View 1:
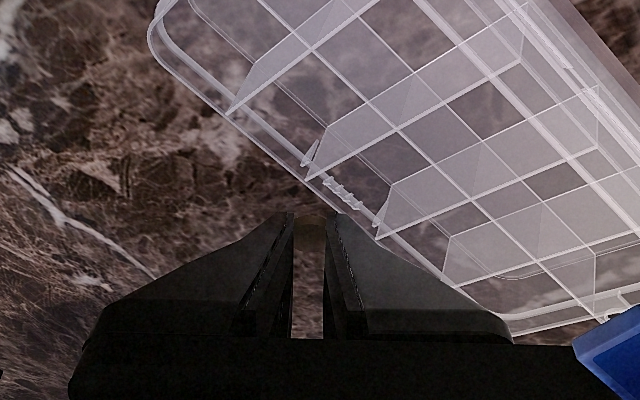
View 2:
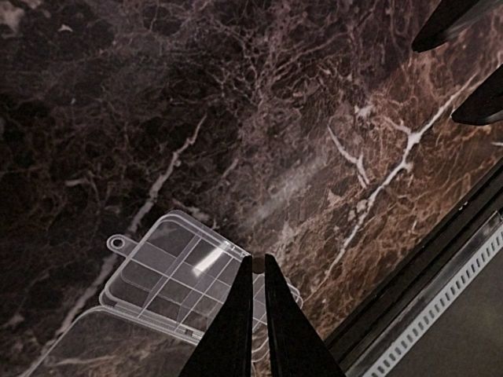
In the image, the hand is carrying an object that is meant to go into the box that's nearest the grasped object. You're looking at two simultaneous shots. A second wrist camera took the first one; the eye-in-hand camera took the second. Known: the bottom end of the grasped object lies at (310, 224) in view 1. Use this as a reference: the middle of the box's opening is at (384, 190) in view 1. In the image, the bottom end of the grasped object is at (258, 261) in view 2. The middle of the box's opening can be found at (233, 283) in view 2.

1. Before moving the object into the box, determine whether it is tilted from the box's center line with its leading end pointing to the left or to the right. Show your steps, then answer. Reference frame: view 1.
Leading end at (310, 224)
10 mm back along its center line: (309, 257)
If it were straight, that would be at (299, 256)
The difference has a component of 10.8 px to the right
At about 4.11 px/mm, that's 10.8 / 4.11 = 2.6 mm
Its back end leans asin(2.6 / 10) = 15° that way, so its leading end points to the left
Answer: left
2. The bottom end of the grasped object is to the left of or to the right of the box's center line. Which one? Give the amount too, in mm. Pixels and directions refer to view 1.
left, 14.2 mm
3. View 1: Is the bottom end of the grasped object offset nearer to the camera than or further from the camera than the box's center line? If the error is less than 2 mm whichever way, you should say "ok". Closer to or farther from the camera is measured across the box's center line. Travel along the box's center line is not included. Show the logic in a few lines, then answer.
View 1: leading end at (310, 224), box at (384, 190)
View 2: leading end at (258, 261), box at (233, 283)
Let g be the gap along the axis, d the offset away from view 1's camera, and s the offset to the right in view 1
s ≈ -14.2 mm
In view 1 it looks 13.6 mm out along the axis: 0.76 g + 0.65 d + 0.04 s = 13.6
In view 2 it looks -8.0 mm out along the axis: 0.67 g - 0.72 d - 0.19 s = -8.0
Solving: g = 3.3 mm, d = 17.9 mm
Answer: further
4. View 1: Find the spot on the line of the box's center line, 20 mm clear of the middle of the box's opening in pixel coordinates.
(364, 257)
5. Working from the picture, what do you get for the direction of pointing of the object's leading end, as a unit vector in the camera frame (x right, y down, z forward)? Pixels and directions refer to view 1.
[0.02, -0.78, 0.62]
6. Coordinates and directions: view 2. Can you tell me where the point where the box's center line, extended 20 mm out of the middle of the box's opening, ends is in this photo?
(237, 311)
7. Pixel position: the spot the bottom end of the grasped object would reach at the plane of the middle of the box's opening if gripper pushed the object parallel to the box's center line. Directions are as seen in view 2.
(256, 258)
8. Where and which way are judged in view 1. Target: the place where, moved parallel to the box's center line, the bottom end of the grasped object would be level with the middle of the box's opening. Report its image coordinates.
(314, 214)
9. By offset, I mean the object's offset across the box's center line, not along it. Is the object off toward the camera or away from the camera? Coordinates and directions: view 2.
toward the camera
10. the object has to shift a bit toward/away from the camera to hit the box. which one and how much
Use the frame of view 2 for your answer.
away, 11.4 mm
